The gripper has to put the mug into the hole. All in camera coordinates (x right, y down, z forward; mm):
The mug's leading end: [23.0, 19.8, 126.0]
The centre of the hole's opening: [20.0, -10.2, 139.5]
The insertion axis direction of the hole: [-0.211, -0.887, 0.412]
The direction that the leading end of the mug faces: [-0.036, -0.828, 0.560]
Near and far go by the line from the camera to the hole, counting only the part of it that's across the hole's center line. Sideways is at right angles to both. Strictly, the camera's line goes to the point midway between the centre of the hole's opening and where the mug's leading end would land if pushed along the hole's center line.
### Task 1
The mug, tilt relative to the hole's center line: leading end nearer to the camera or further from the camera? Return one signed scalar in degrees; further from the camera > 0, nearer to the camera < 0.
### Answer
11
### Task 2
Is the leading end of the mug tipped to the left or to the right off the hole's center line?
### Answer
Right
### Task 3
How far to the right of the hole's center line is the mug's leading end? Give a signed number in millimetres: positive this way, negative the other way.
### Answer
-4
